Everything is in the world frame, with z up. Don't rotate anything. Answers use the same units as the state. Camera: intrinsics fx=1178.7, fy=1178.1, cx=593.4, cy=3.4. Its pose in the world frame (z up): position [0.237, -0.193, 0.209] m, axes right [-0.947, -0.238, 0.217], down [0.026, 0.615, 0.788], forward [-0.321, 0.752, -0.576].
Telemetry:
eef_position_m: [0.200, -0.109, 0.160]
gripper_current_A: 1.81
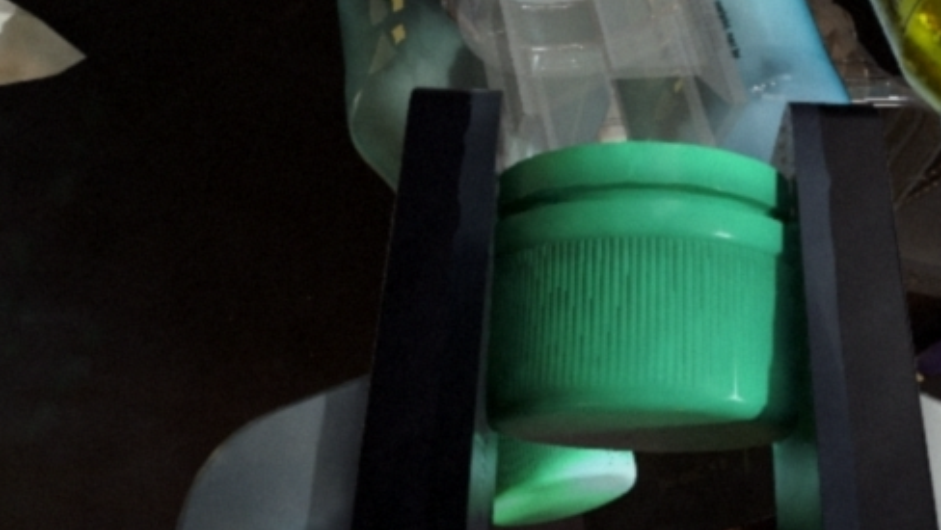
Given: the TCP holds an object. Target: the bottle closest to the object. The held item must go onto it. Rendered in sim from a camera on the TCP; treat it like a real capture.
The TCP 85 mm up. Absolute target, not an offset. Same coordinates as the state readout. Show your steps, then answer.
Now at [0.200, -0.109, 0.160]
Move by [0.000, 0.000, 0.085]
x: 0.200 + 0.000 = 0.200
y: -0.109 + 0.000 = -0.109
z: 0.160 + 0.085 = 0.245
Answer: [0.200, -0.109, 0.245]
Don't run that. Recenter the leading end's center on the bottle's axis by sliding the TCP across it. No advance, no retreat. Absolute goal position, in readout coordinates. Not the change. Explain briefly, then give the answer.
Now at [0.200, -0.109, 0.160]
Move by [0.001, -0.003, 0.000]
x: 0.200 + 0.001 = 0.201
y: -0.109 - 0.003 = -0.112
z: 0.160 + 0.000 = 0.160
Answer: [0.201, -0.112, 0.160]
